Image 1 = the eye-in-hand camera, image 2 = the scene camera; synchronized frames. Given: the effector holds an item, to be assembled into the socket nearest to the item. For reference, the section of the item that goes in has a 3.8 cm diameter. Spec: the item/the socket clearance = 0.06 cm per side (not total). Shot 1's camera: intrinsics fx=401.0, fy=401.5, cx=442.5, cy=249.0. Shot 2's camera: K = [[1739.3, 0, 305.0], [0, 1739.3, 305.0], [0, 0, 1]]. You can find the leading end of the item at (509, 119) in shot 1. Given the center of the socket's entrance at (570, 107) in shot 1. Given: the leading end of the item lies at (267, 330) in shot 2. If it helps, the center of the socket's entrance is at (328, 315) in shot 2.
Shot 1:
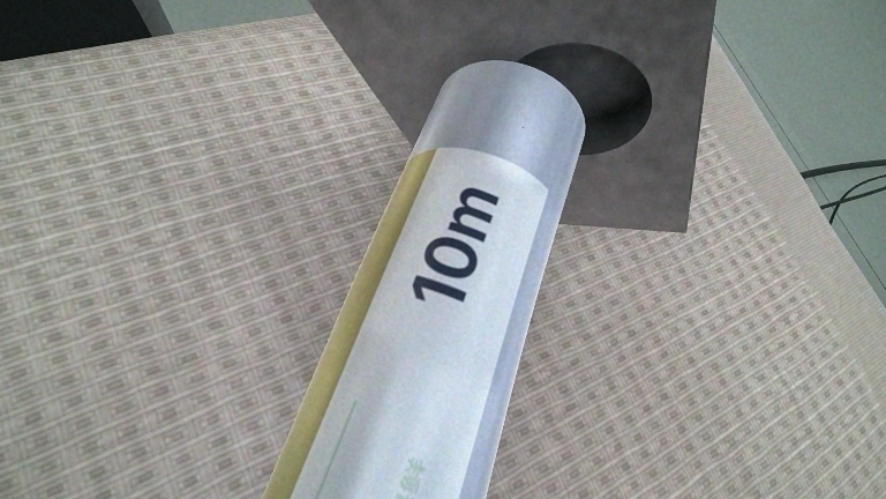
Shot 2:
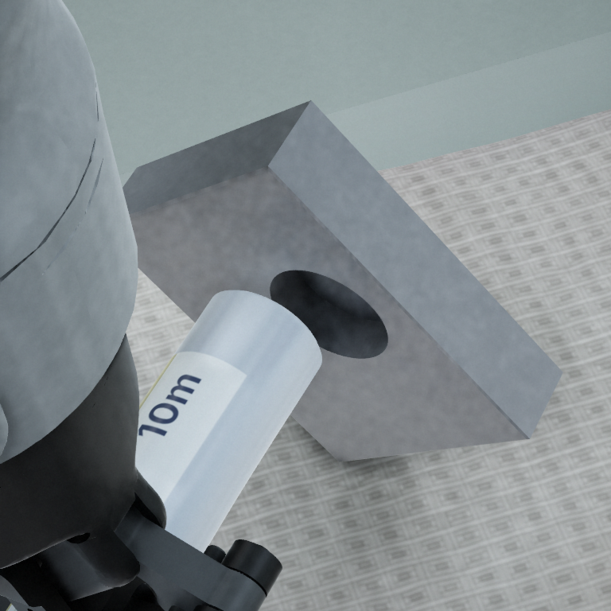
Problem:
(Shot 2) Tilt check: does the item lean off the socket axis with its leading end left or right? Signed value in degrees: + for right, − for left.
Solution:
1
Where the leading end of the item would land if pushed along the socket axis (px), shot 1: (520, 86)
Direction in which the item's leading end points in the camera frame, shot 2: [0.47, -0.74, 0.49]
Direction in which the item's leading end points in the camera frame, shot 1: [0.33, -0.87, 0.36]
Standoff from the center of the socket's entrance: 11 mm
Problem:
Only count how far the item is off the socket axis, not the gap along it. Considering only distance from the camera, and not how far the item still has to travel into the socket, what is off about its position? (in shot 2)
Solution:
It is too far from the camera
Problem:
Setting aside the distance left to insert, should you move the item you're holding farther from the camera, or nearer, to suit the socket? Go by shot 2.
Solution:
Nearer
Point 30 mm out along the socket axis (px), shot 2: (281, 393)
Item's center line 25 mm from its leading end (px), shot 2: (226, 394)
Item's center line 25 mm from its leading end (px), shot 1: (480, 201)
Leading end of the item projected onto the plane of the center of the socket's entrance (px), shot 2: (285, 301)
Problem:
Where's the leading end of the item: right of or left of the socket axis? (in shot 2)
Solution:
Left
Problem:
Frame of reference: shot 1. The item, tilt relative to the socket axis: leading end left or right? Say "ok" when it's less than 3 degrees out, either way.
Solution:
ok
